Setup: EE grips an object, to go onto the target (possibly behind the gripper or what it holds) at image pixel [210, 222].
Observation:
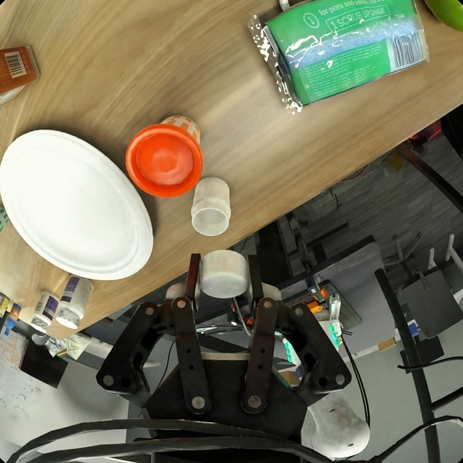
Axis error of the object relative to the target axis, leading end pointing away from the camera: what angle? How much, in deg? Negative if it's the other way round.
-1.4

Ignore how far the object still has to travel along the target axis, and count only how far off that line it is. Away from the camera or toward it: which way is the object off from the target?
away
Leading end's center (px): (223, 264)
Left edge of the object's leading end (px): (201, 263)
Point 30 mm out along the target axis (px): (208, 250)
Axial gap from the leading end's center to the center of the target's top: 33.2 mm
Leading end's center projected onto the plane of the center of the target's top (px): (223, 232)
